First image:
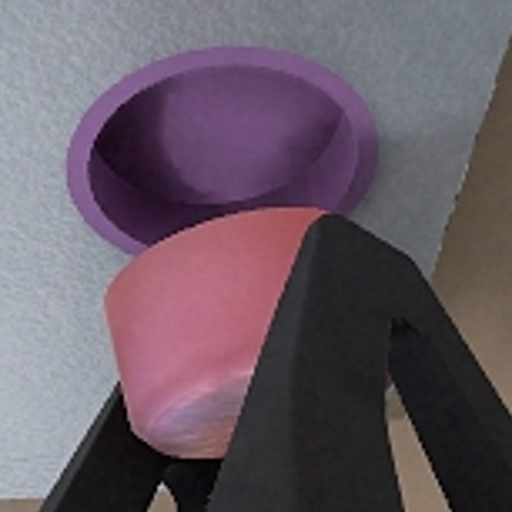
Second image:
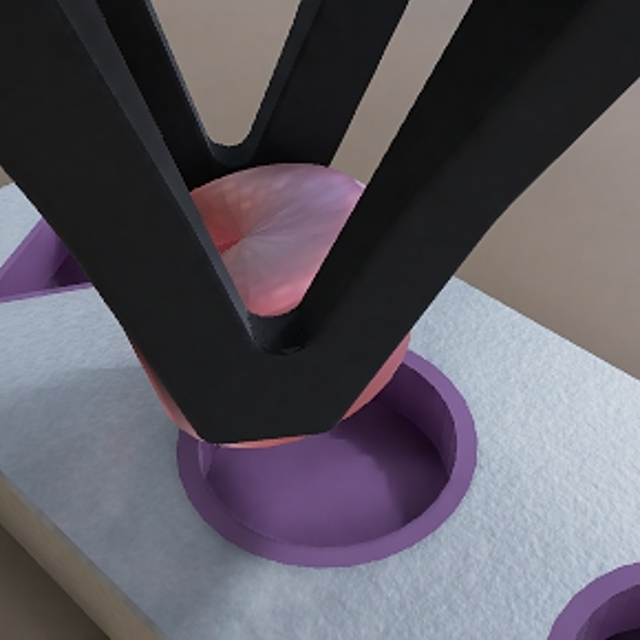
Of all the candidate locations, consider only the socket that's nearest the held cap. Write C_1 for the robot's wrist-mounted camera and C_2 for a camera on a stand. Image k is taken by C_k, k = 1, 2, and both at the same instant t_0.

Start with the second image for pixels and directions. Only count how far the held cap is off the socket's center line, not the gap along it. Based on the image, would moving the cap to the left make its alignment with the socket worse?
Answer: Yes
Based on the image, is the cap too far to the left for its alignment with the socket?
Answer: Yes
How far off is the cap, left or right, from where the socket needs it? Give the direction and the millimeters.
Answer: 5.7 mm left
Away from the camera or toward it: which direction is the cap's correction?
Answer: Toward the camera.
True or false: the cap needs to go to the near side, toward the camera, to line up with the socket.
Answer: True
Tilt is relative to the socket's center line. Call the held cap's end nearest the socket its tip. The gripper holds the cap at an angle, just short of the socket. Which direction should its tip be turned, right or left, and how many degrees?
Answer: Left, 15 degrees
